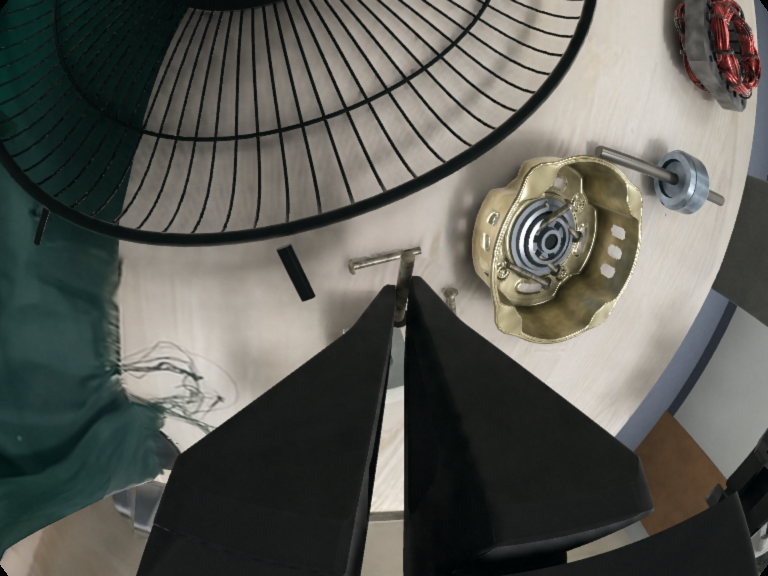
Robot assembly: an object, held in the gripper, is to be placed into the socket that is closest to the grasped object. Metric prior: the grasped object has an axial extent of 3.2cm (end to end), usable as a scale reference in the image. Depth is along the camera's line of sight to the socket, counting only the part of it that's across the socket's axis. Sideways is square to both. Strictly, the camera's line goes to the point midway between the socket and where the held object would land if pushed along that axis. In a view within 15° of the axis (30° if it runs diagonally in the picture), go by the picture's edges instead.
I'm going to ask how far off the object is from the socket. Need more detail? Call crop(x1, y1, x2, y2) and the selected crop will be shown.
crop(320, 270, 490, 440)
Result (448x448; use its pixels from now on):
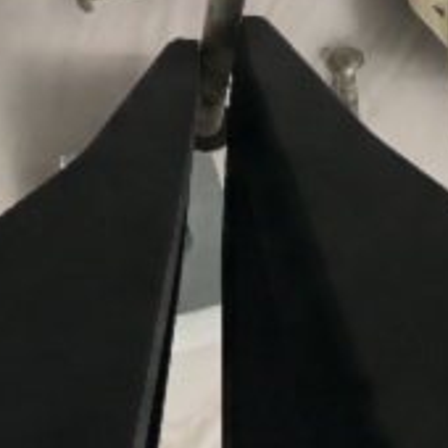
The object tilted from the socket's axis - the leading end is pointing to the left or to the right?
right
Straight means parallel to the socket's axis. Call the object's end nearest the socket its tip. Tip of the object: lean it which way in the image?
Left
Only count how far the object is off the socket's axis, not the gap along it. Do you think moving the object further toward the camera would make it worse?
No
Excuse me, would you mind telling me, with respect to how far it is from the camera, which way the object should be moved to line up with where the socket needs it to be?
Nearer the camera
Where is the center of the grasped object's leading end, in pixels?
(203, 133)
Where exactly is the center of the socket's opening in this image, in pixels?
(159, 240)
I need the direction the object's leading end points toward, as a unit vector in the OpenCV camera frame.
[-0.05, 0.57, 0.82]
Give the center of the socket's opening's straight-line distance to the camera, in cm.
13.5 cm
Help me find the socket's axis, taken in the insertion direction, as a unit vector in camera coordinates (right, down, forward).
[-0.18, 0.52, 0.84]
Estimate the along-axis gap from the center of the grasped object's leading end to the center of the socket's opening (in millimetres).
31.9 mm
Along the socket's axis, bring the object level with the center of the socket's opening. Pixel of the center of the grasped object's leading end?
(159, 221)
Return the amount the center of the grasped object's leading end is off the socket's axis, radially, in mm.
3.1 mm
